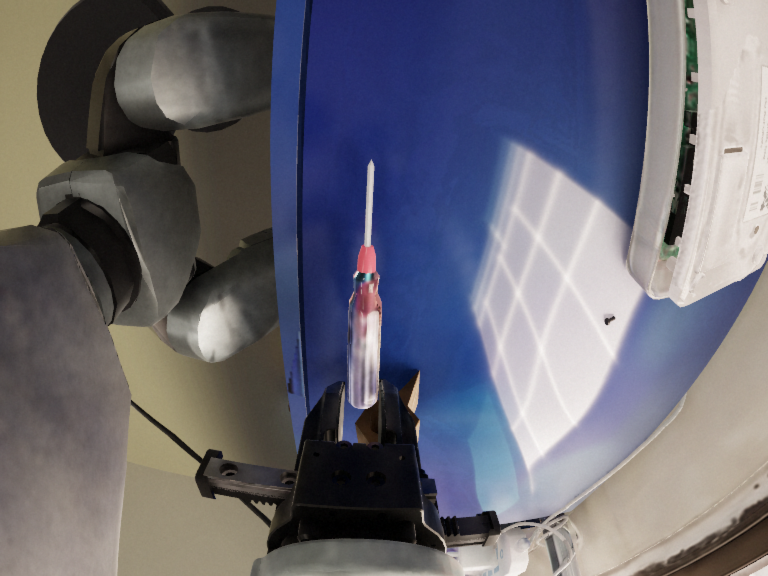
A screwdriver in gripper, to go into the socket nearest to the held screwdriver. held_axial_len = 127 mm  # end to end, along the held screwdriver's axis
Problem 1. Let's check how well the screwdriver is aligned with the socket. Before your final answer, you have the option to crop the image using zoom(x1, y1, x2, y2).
zoom(260, 330, 420, 490)
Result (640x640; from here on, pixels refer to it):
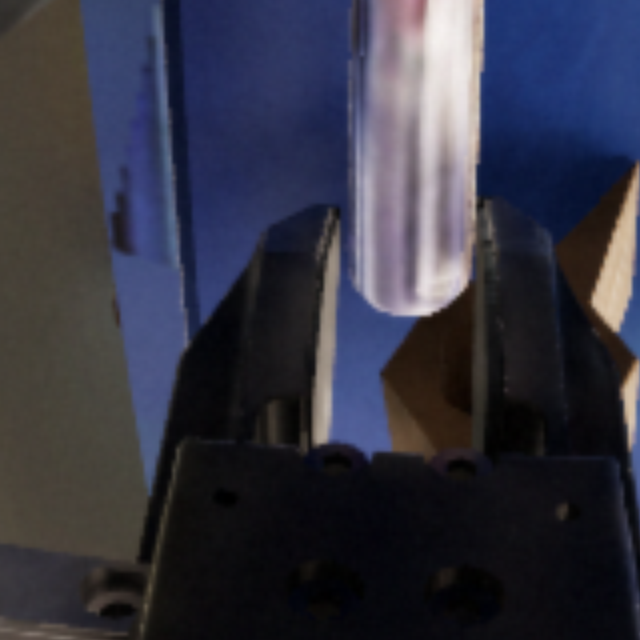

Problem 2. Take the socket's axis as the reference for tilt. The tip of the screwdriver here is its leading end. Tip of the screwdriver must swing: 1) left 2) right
2

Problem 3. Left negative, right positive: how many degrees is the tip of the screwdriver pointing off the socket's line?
-5°

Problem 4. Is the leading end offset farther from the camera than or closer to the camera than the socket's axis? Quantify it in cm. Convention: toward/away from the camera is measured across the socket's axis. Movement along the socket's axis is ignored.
farther, 0.5 cm

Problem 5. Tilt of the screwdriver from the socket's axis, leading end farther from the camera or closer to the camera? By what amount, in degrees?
closer, 12°

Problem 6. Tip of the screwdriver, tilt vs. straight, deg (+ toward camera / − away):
12°
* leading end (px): [408, 290]
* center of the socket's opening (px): [510, 365]
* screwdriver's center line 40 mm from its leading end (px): [415, 46]
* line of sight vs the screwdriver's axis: 49°
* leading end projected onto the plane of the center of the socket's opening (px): [415, 345]
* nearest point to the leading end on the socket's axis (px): [508, 311]
